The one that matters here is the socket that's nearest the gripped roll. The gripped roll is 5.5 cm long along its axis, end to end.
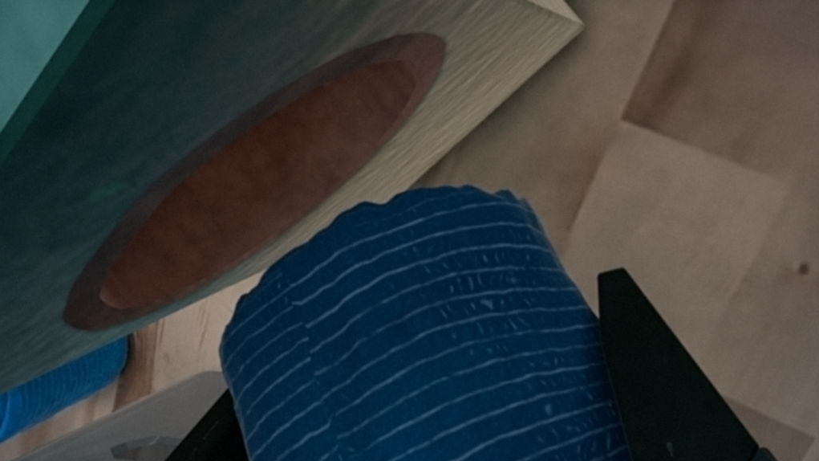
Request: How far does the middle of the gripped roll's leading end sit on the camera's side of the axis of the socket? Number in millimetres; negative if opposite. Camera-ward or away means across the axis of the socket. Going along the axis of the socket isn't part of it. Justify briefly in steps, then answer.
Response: Leading end at (377, 268), socket at (271, 190)
Gap along the axis ≈ 18.5 mm
Pushed straight in, it lands at (299, 171)
Its miss has a component of 1.8 px further from the camera
Scale that way ≈ 1.64 px/mm
Offset = 1.8 / 1.64 = 1.1 mm
Answer: -1.1

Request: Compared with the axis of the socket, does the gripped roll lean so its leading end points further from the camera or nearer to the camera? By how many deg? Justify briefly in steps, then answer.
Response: If it were straight, the gripped roll would be seen about 87° from end-on
It's seen about 70° from end-on
Its rear end leans 87 - 70 = 17° nearer to the camera, so its leading end points further from the camera
Answer: 17 degrees further

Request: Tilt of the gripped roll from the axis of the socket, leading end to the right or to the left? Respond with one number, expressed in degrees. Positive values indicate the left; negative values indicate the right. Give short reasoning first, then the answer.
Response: Leading end at (377, 268)
20 mm back along its center line: (429, 396)
If it were straight, that would be at (463, 376)
The difference has a component of 39.6 px to the left
At about 7.19 px/mm, that's 39.6 / 7.19 = 5.5 mm
Its rear end leans asin(5.5 / 20) = 16° that way, so its leading end points to the right
Answer: -16

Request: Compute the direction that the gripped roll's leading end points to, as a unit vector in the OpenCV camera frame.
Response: [-0.37, -0.85, 0.38]

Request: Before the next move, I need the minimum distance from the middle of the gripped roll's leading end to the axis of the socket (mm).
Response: 5.2
